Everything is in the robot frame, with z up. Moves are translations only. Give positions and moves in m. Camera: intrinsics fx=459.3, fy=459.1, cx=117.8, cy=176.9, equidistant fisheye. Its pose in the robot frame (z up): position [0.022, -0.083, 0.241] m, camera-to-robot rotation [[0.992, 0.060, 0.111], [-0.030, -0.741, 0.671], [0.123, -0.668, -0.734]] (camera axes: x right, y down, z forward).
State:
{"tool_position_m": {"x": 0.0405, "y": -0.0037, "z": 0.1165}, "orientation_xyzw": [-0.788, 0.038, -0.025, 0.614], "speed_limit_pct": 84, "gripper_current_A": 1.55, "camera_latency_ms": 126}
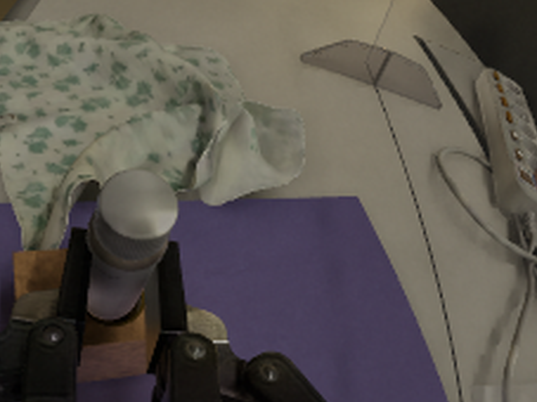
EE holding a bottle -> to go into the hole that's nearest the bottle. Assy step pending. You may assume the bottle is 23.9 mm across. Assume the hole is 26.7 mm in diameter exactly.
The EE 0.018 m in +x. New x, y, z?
{"x": 0.0585, "y": -0.0037, "z": 0.1165}
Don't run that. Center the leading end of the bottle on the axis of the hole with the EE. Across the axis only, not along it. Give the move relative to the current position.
{"x": 0.0042, "y": 0.0080, "z": 0.0000}
